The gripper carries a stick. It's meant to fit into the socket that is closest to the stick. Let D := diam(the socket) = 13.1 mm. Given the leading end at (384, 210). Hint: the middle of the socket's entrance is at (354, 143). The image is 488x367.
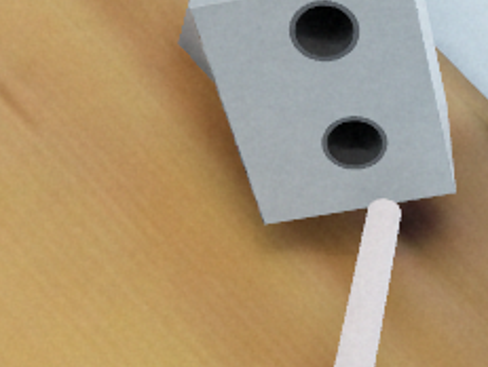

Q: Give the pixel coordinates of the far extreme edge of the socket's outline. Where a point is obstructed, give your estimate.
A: (354, 165)
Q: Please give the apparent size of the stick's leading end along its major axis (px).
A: 33 px
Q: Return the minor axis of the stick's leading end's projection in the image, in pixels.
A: 26 px
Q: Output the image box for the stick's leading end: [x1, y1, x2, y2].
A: [368, 197, 401, 223]
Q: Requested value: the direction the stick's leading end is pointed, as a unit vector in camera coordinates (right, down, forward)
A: [0.11, -0.58, 0.81]
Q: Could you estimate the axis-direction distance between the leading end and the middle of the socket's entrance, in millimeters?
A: 27.5 mm
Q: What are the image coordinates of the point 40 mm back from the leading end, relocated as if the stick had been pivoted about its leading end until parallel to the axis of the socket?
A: (387, 343)
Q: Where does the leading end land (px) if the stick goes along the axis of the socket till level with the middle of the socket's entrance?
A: (383, 137)
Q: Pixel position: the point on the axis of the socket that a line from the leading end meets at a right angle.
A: (353, 216)
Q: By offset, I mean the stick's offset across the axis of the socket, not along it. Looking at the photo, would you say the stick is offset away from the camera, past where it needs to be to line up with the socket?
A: No
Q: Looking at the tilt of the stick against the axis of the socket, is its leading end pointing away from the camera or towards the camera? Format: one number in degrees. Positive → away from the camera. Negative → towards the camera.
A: 1
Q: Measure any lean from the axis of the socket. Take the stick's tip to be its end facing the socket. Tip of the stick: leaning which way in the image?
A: Right
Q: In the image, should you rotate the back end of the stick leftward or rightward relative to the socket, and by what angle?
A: Rightward, 8°
